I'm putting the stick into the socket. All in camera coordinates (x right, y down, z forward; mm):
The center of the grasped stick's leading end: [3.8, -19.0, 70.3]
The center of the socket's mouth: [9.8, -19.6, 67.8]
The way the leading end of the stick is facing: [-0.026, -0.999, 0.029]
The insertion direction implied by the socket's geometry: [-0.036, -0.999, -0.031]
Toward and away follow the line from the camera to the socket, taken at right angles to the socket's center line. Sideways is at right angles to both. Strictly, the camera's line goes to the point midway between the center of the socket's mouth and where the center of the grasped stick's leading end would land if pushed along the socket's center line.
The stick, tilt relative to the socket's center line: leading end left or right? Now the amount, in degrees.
0°
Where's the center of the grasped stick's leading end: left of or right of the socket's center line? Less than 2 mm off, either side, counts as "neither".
left
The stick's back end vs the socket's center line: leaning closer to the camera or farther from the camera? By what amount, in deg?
closer, 4°
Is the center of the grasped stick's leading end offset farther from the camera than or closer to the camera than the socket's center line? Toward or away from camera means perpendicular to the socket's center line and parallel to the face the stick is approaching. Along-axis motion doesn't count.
farther
